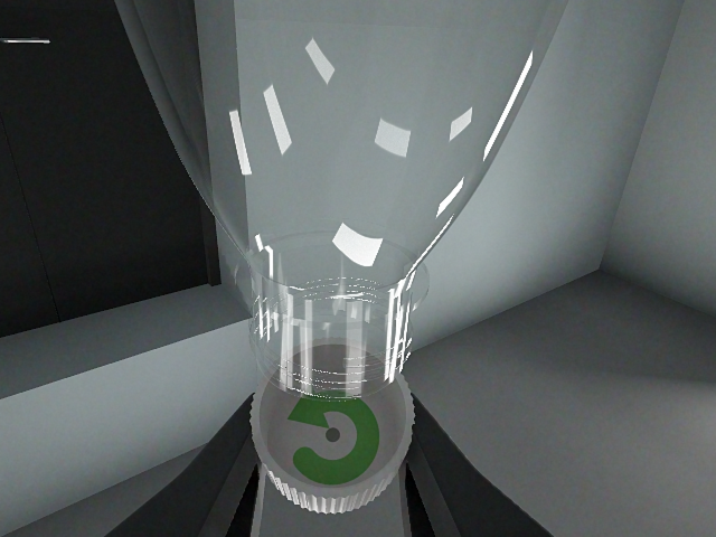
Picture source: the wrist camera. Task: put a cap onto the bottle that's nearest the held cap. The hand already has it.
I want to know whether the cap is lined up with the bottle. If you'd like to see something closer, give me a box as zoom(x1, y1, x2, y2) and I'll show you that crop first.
zoom(200, 247, 490, 537)
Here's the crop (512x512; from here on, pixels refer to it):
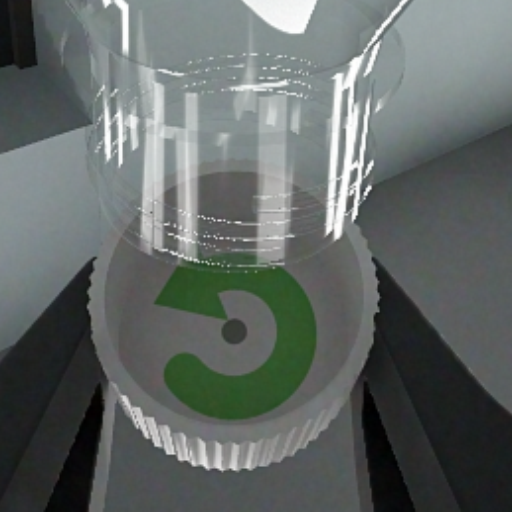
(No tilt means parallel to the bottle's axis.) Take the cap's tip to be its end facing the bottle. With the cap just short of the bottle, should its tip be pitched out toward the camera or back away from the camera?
Back away from the camera
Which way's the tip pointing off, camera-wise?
Toward the camera.
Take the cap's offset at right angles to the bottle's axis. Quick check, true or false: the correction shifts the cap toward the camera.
False
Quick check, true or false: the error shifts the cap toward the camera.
True
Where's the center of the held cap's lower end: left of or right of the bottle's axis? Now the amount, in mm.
right, 1 mm
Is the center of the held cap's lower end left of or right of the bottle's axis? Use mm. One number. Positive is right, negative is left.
1
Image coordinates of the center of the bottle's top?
[231, 184]
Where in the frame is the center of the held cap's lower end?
[235, 286]
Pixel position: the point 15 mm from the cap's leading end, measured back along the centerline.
[233, 331]
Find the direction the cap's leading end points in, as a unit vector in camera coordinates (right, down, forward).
[0.05, -0.60, -0.80]
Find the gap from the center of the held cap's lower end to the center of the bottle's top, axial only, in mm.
11 mm
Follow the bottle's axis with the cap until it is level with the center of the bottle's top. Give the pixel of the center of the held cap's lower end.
[237, 203]
